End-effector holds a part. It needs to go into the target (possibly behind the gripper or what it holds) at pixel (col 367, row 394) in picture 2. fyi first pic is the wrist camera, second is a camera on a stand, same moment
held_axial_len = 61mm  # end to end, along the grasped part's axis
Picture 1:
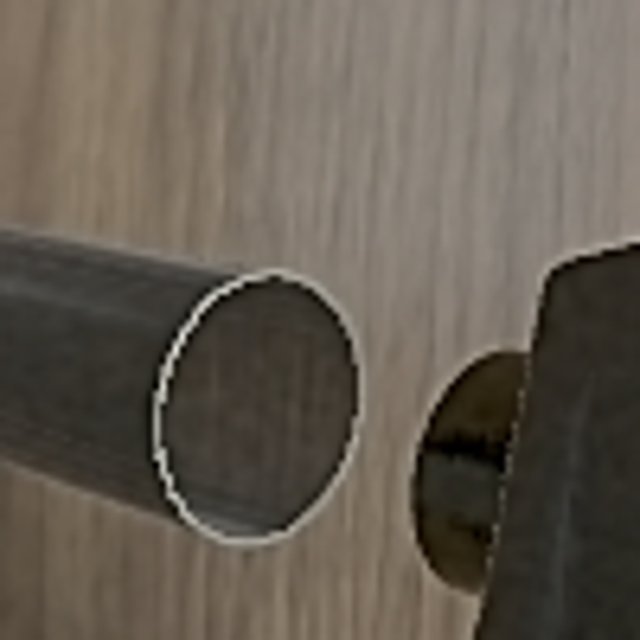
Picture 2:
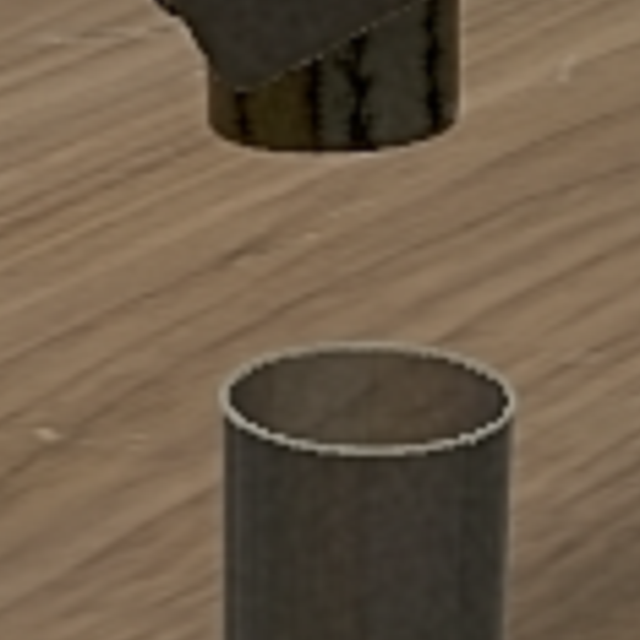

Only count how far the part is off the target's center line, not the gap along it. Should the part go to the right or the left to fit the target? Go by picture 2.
It should go to the right.
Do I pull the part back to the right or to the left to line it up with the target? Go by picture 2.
right
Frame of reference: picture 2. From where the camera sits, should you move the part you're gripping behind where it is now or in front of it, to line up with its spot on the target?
In front
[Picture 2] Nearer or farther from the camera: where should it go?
nearer
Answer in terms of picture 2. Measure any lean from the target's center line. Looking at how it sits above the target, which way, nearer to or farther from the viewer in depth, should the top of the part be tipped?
Toward the viewer
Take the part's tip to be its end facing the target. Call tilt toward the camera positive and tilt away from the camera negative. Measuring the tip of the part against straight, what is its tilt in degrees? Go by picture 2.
+3°
